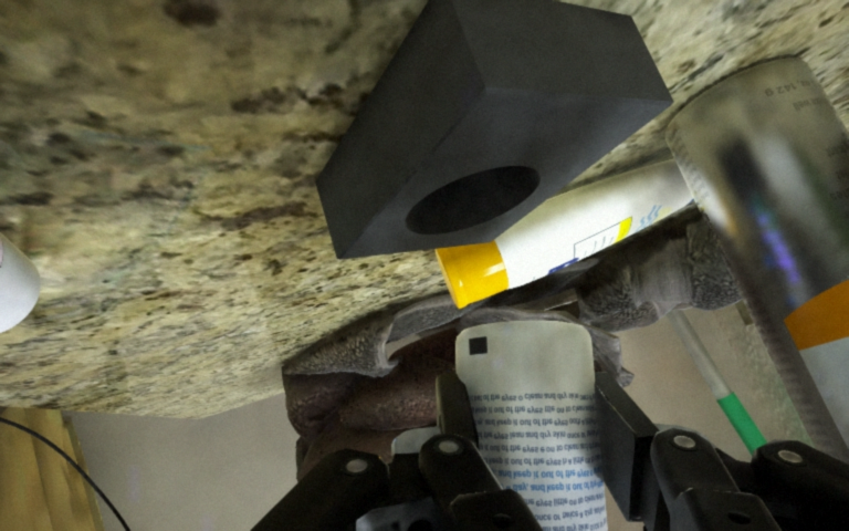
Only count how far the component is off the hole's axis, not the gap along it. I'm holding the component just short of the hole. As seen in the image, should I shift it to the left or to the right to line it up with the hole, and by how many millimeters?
To the left, 0.7 mm

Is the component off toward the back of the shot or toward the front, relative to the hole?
Toward the back

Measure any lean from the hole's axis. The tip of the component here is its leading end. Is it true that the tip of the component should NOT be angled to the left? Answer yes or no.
no

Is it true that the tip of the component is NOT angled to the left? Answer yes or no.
yes
